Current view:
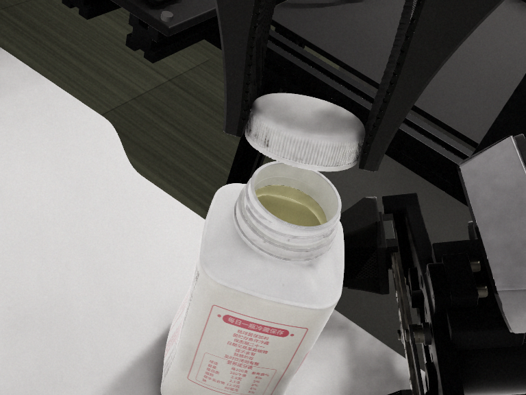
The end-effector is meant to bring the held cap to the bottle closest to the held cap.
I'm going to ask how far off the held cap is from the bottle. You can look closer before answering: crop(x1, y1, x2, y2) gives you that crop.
crop(160, 40, 420, 300)
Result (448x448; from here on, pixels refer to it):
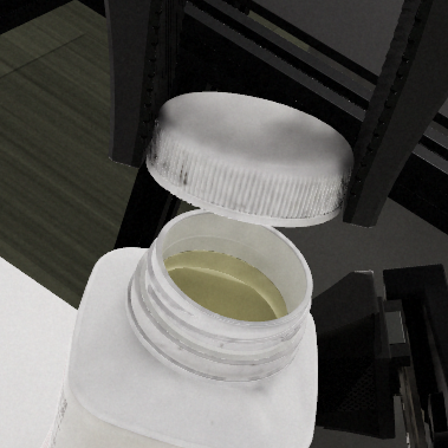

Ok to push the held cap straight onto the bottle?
No. Tilt the held cap's rear end 7° right and 15° toward the camera, pivoting on its leading end. Shift the held cap 5 mm right and 3 mm away from the camera. Then push it straight on.
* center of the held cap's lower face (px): (244,180)
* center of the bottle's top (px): (235,264)
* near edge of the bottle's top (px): (213,317)
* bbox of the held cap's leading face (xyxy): [146, 140, 341, 227]
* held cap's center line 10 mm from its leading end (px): (256,134)
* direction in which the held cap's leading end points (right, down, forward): [-0.20, 0.87, 0.46]
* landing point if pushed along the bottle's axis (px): (211,262)
